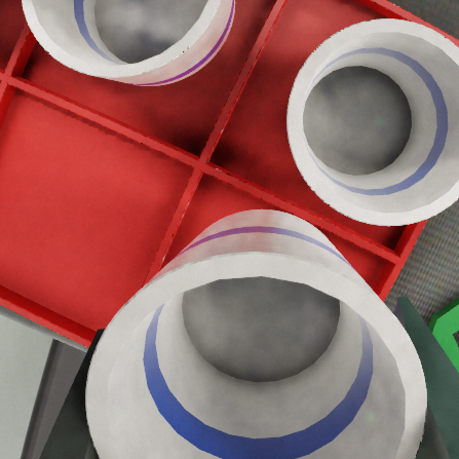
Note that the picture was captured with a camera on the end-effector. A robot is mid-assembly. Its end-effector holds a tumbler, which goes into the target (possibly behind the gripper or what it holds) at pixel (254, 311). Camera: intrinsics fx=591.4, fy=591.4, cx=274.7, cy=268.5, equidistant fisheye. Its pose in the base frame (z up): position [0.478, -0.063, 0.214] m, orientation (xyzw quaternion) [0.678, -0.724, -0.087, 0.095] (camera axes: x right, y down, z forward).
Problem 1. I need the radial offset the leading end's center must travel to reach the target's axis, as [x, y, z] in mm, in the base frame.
[-23.7, 4.2, 0.0]

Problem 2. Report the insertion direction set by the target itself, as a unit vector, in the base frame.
[0.00, 0.00, -1.00]

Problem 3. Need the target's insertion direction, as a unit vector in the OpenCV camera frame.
[-0.02, -0.25, 0.97]

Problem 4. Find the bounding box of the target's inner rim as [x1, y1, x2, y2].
[120, 170, 396, 433]

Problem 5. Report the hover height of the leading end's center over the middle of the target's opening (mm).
57.1

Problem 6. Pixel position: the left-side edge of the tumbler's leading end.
(175, 292)

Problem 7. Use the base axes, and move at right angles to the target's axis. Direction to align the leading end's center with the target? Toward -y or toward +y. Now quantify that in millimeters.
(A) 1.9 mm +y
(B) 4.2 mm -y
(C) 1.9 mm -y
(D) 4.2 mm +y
D

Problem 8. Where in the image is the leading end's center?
(261, 295)

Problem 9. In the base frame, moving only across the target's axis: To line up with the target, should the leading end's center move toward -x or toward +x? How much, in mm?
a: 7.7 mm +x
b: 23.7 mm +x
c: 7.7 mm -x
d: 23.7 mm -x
d

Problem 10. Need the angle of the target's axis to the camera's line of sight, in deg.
18.9

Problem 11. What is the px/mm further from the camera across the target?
2.6

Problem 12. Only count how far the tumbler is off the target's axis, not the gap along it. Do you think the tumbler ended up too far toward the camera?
Yes

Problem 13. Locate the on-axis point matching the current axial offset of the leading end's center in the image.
(252, 380)

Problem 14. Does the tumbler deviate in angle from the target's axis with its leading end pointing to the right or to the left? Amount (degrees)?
0.8° right

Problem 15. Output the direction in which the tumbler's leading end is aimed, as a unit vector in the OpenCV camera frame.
[-0.01, -0.25, 0.97]

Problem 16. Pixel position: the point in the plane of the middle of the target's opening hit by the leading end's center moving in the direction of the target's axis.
(262, 246)
